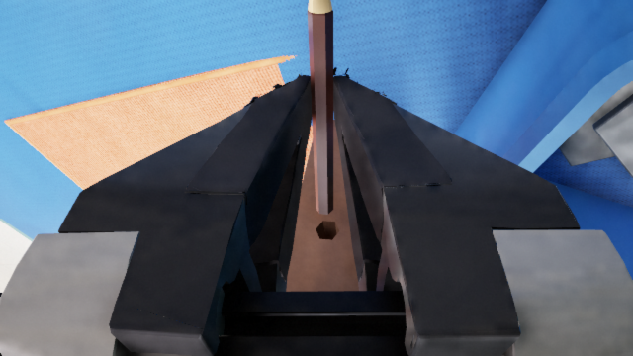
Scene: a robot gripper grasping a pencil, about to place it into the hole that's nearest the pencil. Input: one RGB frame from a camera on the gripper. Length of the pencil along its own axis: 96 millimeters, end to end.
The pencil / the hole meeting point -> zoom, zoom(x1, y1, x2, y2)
zoom(260, 130, 380, 250)
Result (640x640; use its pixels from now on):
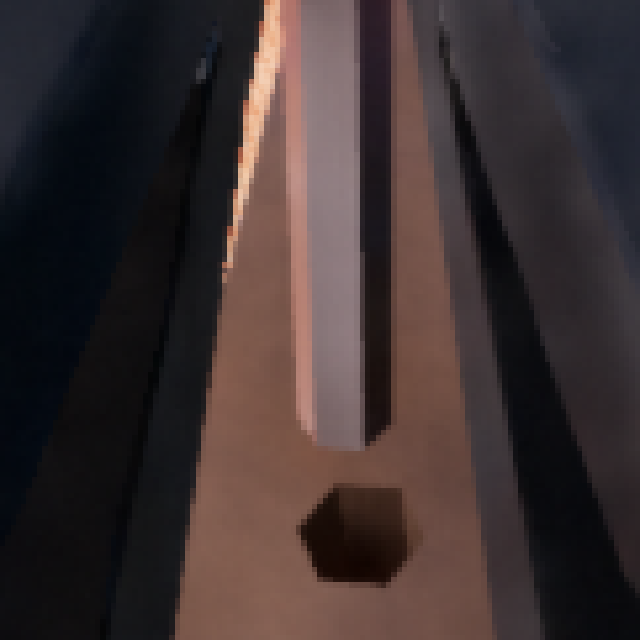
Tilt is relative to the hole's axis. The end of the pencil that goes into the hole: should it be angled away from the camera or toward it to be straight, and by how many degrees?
Away from the camera, 6°
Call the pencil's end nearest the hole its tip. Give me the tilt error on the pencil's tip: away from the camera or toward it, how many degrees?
Toward the camera, 6°
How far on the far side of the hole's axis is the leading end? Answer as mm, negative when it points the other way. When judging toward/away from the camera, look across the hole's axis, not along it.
0
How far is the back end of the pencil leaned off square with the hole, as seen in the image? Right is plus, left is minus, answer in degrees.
5°
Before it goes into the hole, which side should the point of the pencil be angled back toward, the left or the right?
It should be angled back toward the right.
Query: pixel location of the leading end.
[345, 422]
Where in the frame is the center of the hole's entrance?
[360, 533]
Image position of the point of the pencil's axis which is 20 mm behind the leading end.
[342, 218]
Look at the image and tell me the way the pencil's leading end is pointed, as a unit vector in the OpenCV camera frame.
[0.02, 0.74, 0.67]
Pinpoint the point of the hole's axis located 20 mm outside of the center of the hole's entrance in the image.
[336, 379]
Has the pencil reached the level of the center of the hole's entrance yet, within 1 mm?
no
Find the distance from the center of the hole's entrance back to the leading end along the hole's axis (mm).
15
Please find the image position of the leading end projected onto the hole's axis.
[343, 424]
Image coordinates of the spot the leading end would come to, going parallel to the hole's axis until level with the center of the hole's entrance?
[362, 532]
